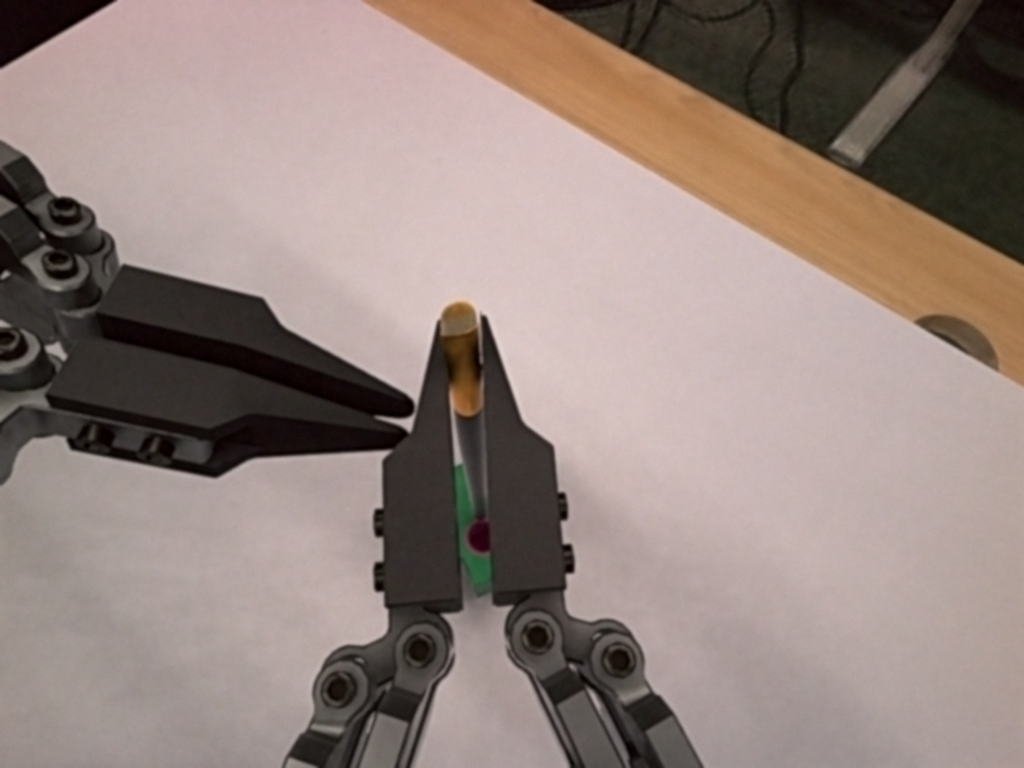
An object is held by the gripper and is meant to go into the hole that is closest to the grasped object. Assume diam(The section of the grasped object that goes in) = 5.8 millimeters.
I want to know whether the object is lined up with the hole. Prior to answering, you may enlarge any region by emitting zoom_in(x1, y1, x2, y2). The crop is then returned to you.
zoom_in(430, 460, 540, 570)
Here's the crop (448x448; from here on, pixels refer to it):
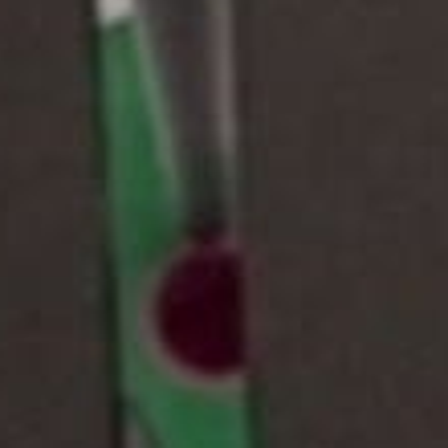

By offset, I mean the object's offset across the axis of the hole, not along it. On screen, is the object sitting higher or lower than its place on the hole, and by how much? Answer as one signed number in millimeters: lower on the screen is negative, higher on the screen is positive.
+8.3 mm

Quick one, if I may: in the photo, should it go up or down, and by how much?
Down, 8.3 mm

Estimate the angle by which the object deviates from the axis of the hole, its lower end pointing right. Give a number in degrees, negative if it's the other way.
1

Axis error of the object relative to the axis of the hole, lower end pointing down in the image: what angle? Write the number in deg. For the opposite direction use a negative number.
0

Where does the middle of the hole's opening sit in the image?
[216, 312]

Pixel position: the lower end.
[206, 221]

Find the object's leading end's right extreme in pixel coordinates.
[234, 221]

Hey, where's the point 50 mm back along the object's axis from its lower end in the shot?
[188, 62]

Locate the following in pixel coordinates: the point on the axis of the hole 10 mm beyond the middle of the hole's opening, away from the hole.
[214, 287]

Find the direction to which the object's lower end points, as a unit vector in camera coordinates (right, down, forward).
[-0.02, 0.43, 0.90]

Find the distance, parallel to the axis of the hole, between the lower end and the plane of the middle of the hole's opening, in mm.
Hard to tell from nearly end-on: roughly 0 to 7 mm. A side view would help.

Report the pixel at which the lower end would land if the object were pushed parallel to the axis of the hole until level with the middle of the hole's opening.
[206, 226]

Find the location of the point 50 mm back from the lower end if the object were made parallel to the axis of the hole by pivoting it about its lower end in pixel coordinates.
[194, 59]
